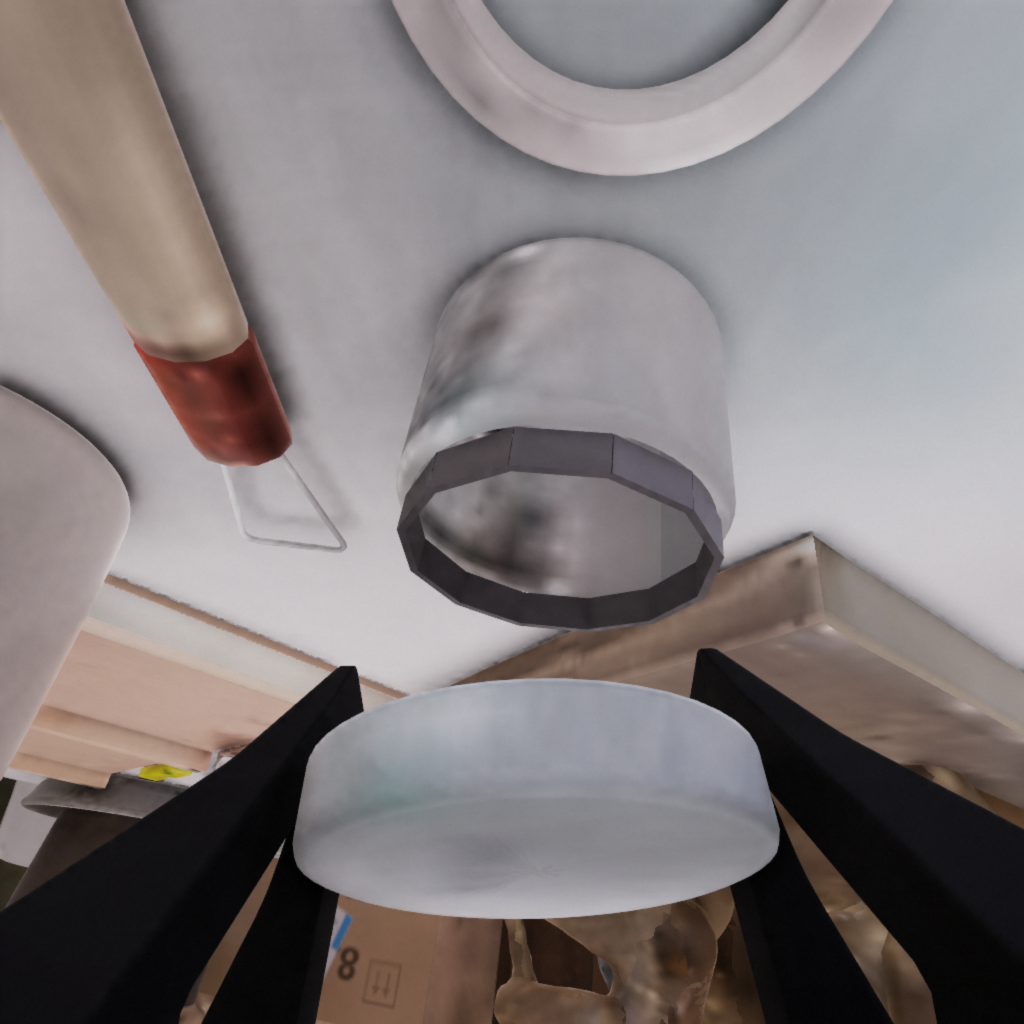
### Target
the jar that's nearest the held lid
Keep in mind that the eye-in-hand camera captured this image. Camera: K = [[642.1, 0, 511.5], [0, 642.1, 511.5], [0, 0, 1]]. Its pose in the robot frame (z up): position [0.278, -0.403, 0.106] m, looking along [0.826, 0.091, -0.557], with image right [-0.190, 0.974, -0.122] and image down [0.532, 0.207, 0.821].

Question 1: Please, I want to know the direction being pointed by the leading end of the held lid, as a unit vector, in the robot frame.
[0.17, -0.11, -0.98]
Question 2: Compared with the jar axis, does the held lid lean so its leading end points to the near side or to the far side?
Far side
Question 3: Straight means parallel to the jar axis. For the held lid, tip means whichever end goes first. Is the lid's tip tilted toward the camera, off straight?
No.
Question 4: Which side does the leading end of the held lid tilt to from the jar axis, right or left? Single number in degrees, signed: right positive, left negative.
-8
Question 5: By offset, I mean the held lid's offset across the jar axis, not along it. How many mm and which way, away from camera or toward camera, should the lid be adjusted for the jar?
0.7 mm away from the camera.
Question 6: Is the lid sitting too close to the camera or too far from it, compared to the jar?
Too close
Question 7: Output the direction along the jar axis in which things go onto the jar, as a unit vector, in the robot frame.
[0.00, 0.00, -1.00]
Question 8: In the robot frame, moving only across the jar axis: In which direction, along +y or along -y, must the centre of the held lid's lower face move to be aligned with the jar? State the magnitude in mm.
0.3 mm +y
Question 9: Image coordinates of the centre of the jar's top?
[555, 564]
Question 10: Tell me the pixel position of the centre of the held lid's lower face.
[532, 784]
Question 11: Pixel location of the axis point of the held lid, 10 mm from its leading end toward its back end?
[535, 864]
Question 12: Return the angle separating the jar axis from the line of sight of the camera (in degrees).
60
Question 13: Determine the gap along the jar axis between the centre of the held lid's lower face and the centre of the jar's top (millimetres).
35.5
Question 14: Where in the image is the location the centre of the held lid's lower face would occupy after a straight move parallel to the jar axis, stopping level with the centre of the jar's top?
[554, 562]
